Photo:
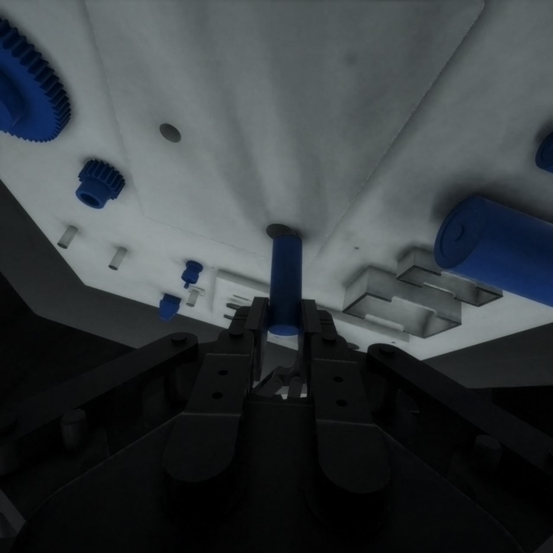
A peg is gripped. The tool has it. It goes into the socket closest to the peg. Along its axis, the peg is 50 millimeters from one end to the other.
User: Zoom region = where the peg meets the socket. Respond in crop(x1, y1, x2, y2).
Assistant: crop(190, 190, 350, 350)
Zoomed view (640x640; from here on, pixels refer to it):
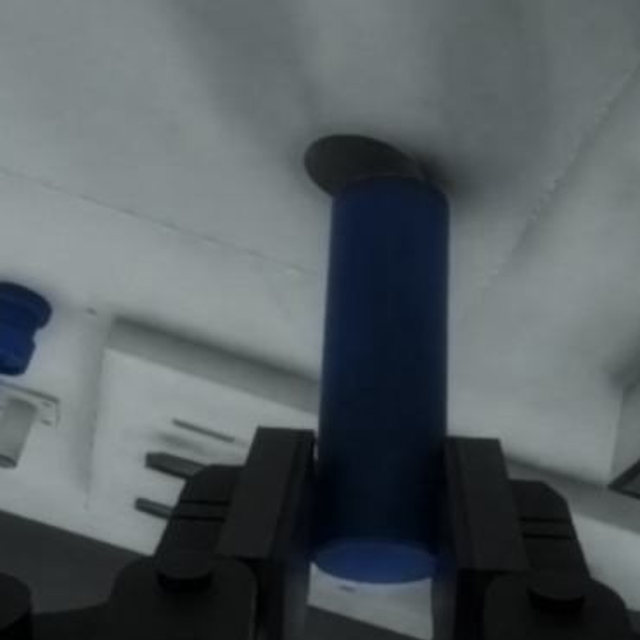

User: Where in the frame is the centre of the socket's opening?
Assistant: (363, 174)

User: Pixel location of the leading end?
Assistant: (390, 205)

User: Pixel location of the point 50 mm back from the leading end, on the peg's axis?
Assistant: (375, 561)

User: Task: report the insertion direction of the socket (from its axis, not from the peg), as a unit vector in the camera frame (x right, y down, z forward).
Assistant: [0.24, -0.86, 0.45]

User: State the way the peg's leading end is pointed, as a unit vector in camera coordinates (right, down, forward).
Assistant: [0.05, -0.88, 0.46]

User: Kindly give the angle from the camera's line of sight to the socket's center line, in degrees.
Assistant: 56.1 degrees

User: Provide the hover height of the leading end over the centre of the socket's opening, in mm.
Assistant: 4.1 mm

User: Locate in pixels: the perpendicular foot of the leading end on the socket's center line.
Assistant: (356, 199)

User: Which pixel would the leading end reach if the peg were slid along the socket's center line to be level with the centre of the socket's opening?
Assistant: (397, 181)

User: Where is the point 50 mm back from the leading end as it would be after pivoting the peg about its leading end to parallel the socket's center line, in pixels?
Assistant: (294, 551)

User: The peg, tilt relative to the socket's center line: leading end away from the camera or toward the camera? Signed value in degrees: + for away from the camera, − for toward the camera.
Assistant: 1.8

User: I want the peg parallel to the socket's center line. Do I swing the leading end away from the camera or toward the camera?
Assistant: toward

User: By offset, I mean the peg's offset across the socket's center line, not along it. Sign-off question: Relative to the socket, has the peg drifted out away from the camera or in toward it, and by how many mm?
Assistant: In toward the camera, 0.8 mm

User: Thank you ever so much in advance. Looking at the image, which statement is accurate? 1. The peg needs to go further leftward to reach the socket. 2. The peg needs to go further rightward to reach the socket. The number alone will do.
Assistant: 1

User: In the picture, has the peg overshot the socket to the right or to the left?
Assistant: It has overshot to the right.
